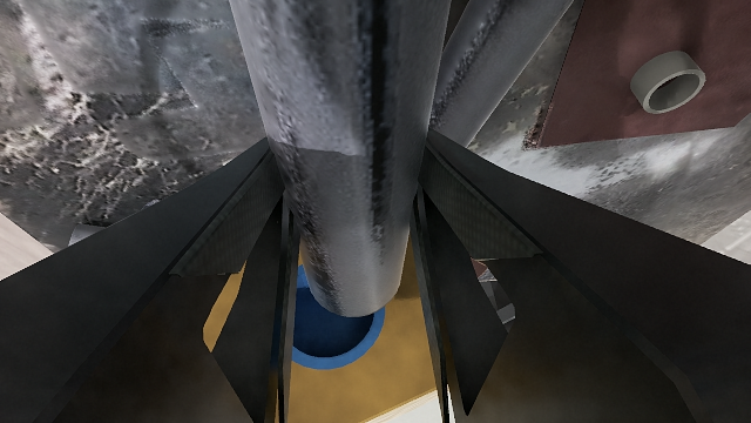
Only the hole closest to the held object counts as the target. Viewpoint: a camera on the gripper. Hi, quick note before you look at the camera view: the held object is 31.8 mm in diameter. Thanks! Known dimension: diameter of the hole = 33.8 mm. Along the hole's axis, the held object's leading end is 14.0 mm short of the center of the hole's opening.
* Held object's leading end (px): [354, 271]
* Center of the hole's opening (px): [327, 308]
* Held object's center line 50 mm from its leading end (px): [350, 179]
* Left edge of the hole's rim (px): [279, 317]
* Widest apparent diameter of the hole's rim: 97 px
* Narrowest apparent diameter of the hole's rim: 89 px
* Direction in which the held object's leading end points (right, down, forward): [-0.02, 0.56, 0.83]
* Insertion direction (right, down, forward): [-0.01, 0.56, 0.83]
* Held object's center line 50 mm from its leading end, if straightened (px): [347, 180]
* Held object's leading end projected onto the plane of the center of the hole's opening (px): [355, 288]
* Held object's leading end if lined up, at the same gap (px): [323, 293]
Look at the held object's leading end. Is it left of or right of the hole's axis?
Right
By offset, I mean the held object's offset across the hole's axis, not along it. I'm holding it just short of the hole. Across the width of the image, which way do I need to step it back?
To the left.
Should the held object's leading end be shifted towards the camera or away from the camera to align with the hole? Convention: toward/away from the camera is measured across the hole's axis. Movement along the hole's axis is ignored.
Towards
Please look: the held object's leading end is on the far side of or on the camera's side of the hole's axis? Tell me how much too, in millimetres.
Far side, 5.8 mm
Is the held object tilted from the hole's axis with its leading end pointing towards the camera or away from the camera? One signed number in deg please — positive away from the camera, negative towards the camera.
-0.2
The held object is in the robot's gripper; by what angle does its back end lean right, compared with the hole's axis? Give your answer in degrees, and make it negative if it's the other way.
0.8
